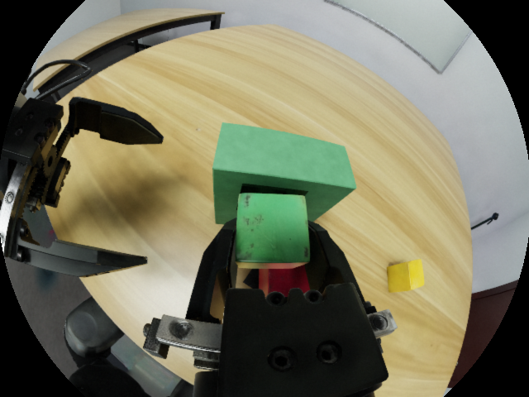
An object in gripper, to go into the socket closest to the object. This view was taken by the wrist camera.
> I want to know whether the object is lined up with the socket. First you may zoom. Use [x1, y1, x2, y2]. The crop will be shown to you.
[180, 90, 360, 270]
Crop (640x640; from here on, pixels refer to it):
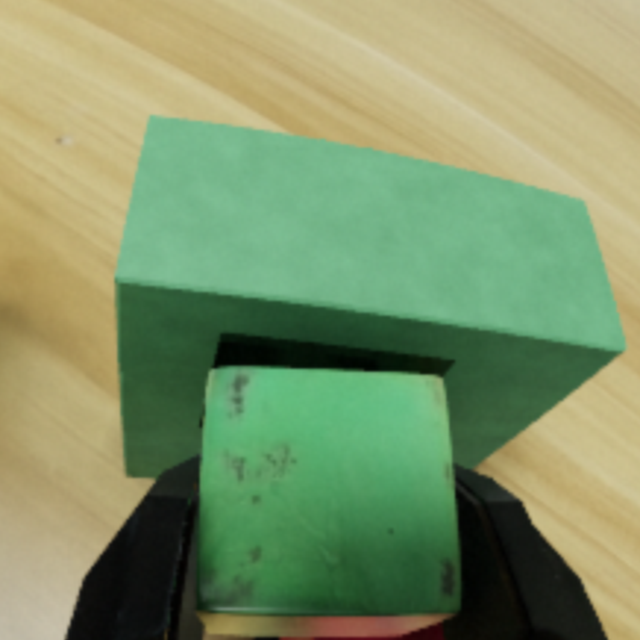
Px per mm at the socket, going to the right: 4.9
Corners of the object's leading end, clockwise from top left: (207, 362), (446, 373), (394, 455), (213, 449)
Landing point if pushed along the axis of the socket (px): (315, 380)
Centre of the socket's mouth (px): (315, 398)
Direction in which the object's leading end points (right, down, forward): [0.00, -0.90, 0.44]
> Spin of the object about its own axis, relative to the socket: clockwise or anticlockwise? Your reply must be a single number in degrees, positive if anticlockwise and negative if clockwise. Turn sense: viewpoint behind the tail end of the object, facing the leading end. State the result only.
7.6
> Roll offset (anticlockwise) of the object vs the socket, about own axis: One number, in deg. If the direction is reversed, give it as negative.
7.6
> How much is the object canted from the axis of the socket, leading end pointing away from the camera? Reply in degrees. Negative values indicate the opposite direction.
-0.3
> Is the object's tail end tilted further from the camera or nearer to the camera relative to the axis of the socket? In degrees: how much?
Further, 0.3 degrees
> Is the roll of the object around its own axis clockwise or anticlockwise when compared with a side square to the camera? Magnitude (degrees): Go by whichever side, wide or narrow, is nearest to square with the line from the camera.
Clockwise, 6.8 degrees
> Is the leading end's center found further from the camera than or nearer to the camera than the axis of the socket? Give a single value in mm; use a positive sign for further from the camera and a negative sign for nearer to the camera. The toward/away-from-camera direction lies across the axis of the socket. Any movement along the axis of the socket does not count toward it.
-8.3
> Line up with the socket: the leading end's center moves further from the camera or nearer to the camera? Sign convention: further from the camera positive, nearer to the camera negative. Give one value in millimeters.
8.3
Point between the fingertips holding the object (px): (315, 485)
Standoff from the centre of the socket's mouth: 7.7 mm
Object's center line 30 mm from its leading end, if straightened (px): (316, 574)
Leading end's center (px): (315, 416)
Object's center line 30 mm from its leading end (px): (317, 575)
